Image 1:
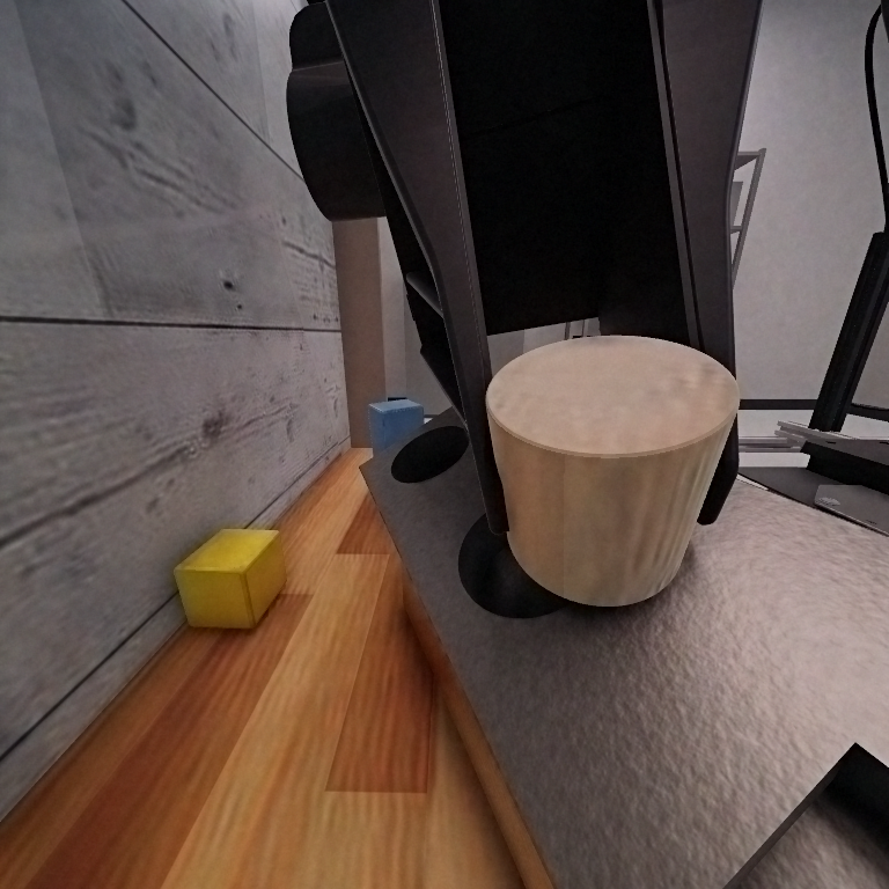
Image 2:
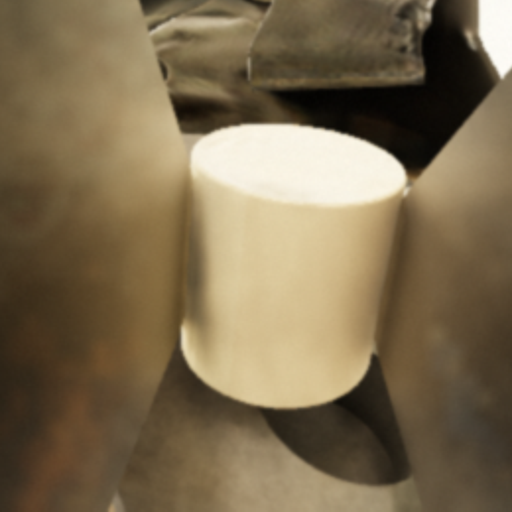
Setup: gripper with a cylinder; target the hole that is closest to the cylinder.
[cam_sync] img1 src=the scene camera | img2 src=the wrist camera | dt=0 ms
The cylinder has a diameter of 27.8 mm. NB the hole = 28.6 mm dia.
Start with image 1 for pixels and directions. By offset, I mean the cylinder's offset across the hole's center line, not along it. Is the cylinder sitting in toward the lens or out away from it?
in

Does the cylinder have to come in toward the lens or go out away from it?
out

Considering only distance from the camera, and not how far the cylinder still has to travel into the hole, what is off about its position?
It is too close to the camera

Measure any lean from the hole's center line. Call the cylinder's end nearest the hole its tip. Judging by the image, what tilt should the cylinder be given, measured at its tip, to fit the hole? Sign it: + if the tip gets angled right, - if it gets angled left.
12°

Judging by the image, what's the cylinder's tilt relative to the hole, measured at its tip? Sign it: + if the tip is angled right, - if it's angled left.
-12°

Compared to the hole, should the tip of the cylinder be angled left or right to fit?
Right.

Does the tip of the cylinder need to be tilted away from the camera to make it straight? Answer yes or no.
no

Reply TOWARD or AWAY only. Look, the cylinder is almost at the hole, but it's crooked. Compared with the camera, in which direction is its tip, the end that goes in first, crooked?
AWAY

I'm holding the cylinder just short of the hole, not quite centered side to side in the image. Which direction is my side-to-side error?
Rightward.
